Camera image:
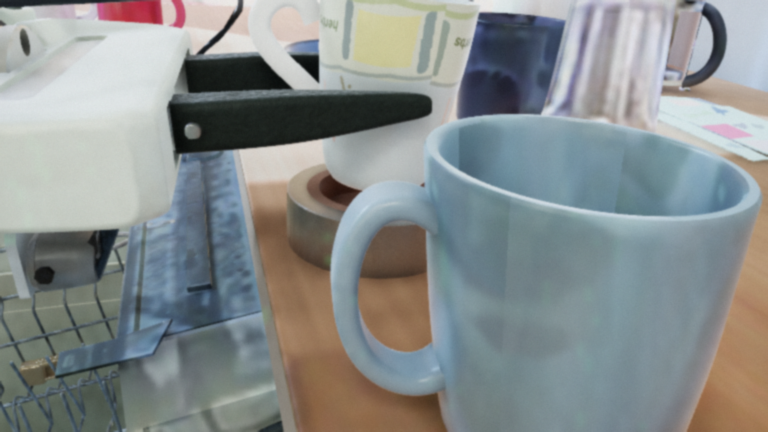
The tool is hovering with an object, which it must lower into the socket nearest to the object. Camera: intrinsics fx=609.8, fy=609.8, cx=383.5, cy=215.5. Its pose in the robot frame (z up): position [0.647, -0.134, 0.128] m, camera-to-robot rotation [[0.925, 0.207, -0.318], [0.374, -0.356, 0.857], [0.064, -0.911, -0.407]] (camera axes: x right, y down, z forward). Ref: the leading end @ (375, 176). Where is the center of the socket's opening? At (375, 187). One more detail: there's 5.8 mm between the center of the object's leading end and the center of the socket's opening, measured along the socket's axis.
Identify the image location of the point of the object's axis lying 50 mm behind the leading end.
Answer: (389, 77)
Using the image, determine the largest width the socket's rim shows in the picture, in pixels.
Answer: 113 px
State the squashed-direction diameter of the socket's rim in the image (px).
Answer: 42 px
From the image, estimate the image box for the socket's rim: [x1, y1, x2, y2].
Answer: [318, 168, 431, 210]
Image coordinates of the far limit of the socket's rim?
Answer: (376, 168)
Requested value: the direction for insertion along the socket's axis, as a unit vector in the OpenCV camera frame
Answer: [-0.06, 0.91, 0.41]
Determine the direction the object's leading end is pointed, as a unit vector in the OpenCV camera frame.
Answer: [-0.14, 0.91, 0.39]
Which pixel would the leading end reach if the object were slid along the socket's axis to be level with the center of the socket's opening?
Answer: (374, 187)
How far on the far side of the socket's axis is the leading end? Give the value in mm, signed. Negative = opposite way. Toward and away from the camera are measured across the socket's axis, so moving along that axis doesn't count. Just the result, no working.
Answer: 0.4
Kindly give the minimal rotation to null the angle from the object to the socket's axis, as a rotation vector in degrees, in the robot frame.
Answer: [3, -3, 0]
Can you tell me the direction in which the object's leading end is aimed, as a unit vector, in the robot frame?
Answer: [-0.06, -0.05, -1.00]
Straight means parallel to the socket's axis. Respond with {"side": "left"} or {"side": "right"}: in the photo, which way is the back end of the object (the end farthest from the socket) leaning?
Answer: {"side": "right"}
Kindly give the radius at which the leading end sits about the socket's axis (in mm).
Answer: 0.4 mm
